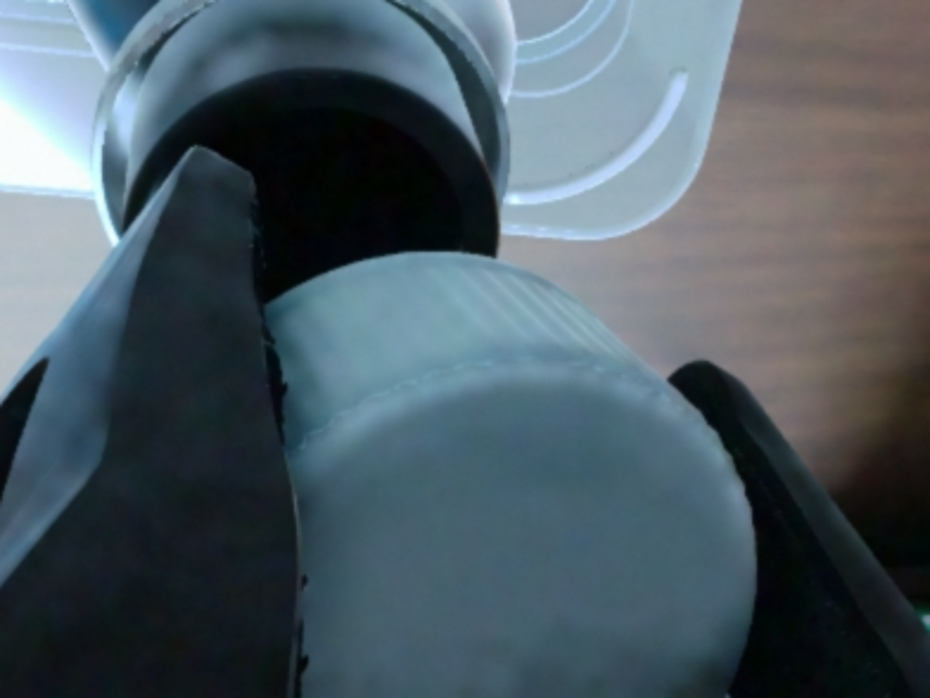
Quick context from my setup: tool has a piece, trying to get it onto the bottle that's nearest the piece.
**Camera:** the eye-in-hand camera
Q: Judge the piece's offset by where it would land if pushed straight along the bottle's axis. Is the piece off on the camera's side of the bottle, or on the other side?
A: the other side
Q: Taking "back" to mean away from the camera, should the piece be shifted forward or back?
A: forward
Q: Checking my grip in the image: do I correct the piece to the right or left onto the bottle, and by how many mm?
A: Left, 2.9 mm
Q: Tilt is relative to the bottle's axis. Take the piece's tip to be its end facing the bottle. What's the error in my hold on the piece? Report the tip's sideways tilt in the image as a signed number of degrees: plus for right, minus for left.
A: -13°
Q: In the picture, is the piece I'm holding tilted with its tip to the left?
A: Yes
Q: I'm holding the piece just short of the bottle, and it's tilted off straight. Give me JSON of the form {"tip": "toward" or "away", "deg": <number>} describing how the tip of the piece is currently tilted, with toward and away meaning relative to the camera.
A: {"tip": "away", "deg": 6}
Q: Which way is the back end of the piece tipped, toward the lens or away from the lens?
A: Toward the lens
